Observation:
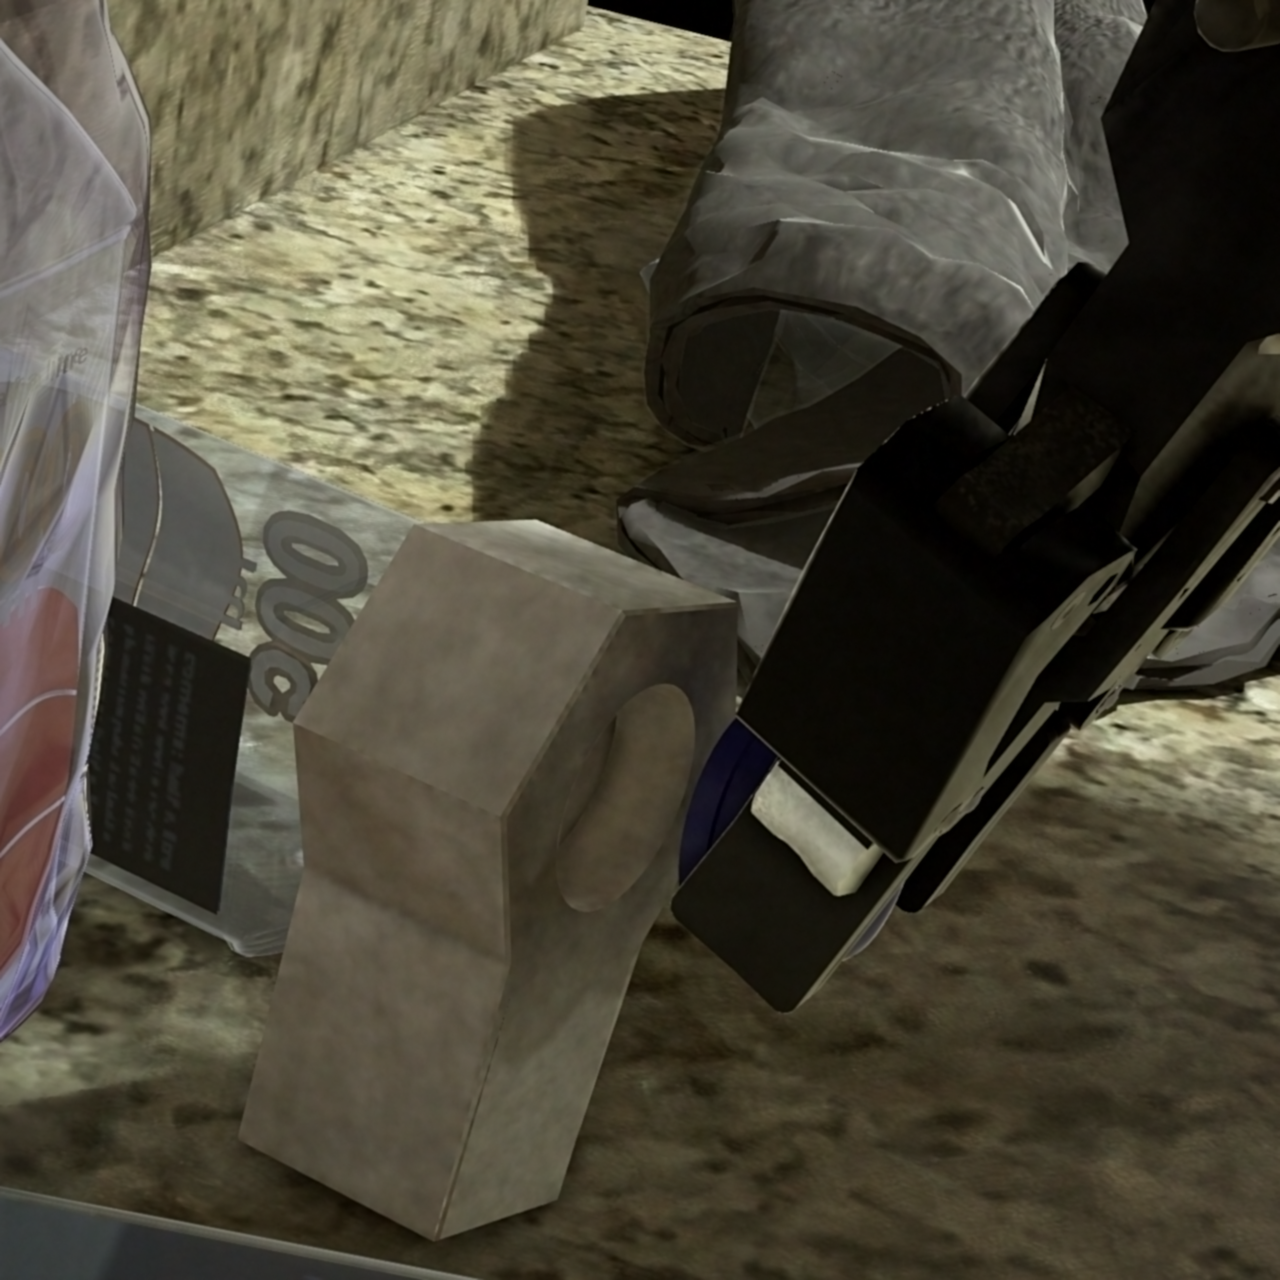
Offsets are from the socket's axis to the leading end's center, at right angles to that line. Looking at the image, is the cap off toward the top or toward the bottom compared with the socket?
It's off toward the top of the image.
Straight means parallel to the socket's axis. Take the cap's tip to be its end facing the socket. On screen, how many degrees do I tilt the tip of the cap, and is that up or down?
5°, up
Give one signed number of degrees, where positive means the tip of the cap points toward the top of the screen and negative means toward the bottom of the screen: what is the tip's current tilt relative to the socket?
-5
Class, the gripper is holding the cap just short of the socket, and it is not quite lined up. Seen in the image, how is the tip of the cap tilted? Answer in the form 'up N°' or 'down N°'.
down 5°
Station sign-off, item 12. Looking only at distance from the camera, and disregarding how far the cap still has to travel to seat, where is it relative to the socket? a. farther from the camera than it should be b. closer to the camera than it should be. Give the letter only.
a
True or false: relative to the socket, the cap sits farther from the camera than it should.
True
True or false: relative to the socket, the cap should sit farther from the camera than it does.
False
